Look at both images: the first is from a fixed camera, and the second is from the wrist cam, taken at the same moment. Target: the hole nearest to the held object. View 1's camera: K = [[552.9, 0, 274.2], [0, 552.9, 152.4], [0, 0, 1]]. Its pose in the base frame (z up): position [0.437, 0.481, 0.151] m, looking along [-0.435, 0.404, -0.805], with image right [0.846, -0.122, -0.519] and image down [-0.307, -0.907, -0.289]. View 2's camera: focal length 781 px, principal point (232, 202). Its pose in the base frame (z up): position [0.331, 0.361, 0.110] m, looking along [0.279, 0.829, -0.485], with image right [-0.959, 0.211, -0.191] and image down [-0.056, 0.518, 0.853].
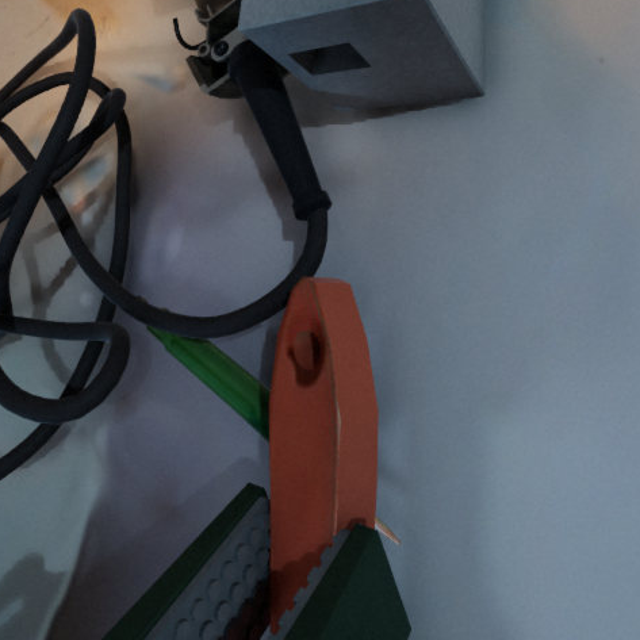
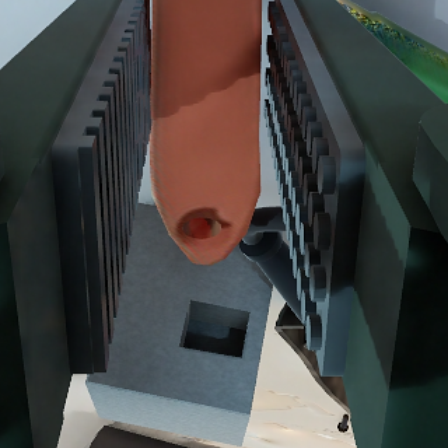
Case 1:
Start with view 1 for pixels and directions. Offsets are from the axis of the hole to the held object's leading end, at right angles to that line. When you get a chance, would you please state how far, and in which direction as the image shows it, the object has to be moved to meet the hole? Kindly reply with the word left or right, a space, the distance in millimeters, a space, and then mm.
left 3 mm
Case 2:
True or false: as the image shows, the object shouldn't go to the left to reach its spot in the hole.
False
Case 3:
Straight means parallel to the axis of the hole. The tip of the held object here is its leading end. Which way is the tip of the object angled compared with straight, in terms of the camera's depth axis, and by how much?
Toward the camera, 4.4°
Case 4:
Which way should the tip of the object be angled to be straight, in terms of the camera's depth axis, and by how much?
Away from the camera, 4.4°
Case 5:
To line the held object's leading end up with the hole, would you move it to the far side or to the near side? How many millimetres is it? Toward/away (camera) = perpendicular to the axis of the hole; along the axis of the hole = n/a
Far side, 2 mm
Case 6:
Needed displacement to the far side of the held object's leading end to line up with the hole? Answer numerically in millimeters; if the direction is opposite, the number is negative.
2
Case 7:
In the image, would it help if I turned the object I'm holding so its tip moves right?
Yes
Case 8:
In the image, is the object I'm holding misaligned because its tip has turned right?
No
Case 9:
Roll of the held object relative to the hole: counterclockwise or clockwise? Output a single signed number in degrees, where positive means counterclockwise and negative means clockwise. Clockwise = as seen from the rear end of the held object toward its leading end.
11.9
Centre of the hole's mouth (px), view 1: (329, 60)
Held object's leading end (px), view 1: (324, 277)
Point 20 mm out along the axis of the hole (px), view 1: (323, 133)
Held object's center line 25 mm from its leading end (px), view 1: (319, 394)
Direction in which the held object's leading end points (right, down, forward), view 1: [0.06, -0.98, 0.20]
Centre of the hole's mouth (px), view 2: (215, 328)
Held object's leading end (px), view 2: (204, 240)
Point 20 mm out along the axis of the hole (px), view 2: (217, 302)
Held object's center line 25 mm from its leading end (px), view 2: (209, 172)
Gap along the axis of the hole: 55 mm
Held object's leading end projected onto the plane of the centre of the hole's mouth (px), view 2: (201, 328)
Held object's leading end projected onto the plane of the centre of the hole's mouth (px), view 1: (342, 57)
